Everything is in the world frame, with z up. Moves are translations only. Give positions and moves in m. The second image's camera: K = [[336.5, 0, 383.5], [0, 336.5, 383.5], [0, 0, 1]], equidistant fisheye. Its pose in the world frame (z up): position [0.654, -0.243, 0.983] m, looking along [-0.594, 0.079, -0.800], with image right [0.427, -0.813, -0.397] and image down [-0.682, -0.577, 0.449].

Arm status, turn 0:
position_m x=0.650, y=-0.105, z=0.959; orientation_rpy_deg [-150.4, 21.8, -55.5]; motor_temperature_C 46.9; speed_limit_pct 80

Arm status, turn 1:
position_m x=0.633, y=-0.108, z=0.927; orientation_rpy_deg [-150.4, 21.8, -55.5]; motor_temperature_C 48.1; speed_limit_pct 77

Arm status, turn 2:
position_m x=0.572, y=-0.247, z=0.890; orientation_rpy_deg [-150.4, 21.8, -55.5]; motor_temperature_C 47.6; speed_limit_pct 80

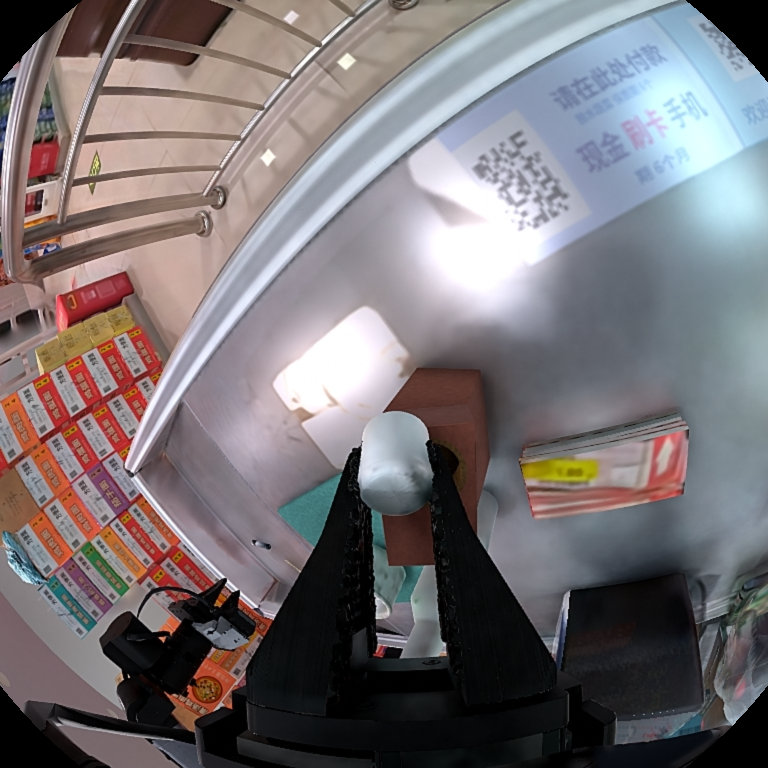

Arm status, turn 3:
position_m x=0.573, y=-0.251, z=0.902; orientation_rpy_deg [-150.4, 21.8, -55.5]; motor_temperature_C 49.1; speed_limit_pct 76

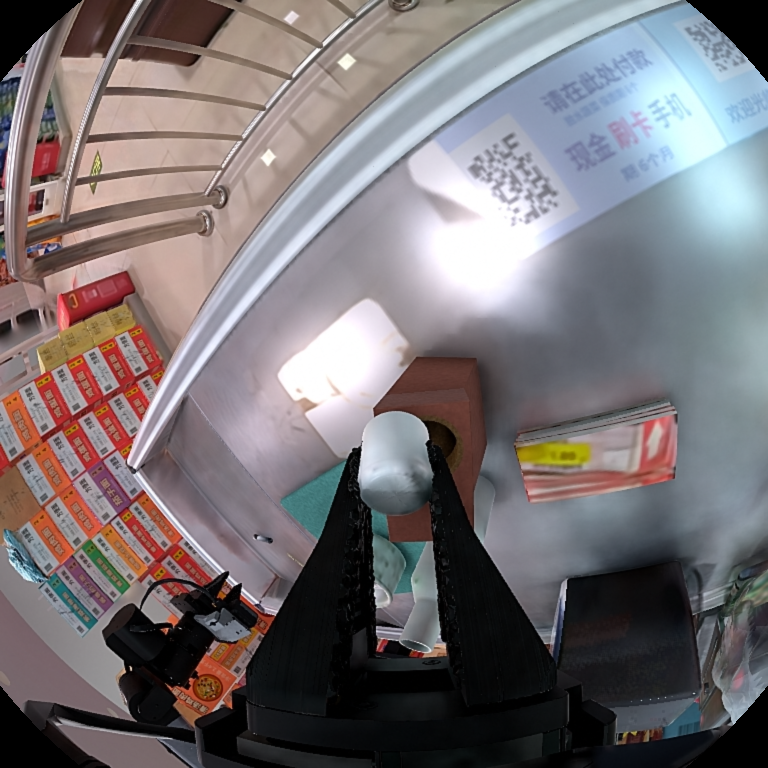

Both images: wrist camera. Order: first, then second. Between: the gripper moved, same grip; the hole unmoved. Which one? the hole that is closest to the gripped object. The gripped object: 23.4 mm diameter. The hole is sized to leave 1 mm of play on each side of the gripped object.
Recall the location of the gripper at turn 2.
x=0.572, y=-0.247, z=0.890

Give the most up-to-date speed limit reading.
76%
